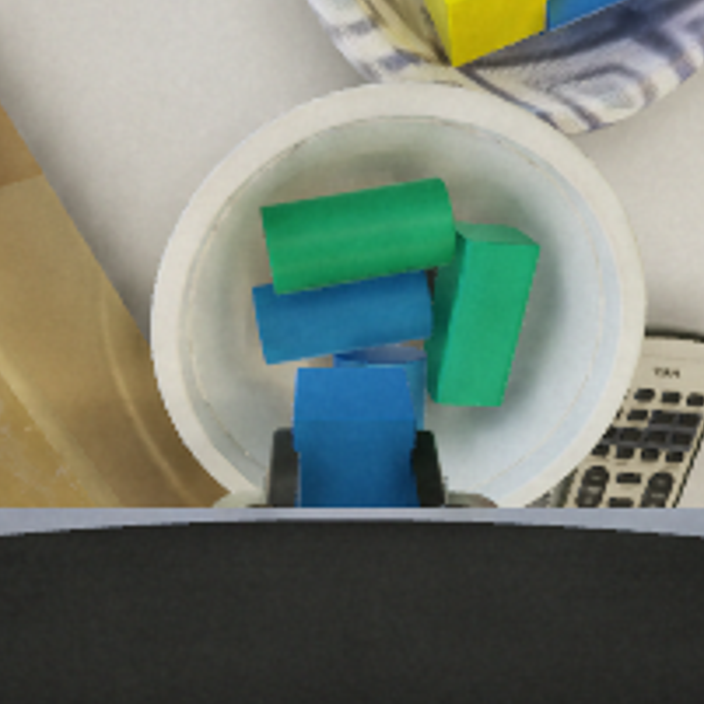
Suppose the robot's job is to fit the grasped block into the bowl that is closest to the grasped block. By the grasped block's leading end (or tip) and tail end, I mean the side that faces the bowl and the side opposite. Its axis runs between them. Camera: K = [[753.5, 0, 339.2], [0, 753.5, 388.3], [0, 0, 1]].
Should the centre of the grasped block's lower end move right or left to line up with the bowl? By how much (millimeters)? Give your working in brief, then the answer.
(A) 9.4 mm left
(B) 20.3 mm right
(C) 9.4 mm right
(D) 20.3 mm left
Leading end at (349, 458), bowl at (398, 347)
Gap along the axis ≈ 30.0 mm
Pushed straight in, it lands at (345, 409)
Its miss has a component of 62.8 px left
Scale that way ≈ 3.1 px/mm
Offset = 62.8 / 3.1 = 20.3 mm
Final answer: B
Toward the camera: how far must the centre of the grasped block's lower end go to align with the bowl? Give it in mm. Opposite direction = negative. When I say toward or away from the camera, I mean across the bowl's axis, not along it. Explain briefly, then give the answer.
Leading end at (349, 458), bowl at (398, 347)
Gap along the axis ≈ 30.0 mm
Pushed straight in, it lands at (345, 409)
Its miss has a component of 52.4 px away from the camera
Scale that way ≈ 2.77 px/mm
Offset = 52.4 / 2.77 = 18.9 mm
Final answer: 18.9
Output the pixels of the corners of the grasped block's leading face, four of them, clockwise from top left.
(296, 365), (405, 365), (396, 540), (300, 540)
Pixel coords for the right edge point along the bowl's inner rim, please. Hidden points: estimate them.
(619, 309)
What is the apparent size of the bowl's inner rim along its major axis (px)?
443 px
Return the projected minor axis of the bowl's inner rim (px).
403 px
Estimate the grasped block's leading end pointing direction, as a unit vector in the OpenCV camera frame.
[-0.02, -0.46, 0.89]
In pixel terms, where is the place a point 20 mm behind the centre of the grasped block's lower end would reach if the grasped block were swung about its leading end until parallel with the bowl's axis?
(353, 498)
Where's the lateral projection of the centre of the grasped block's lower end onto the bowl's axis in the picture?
(409, 390)
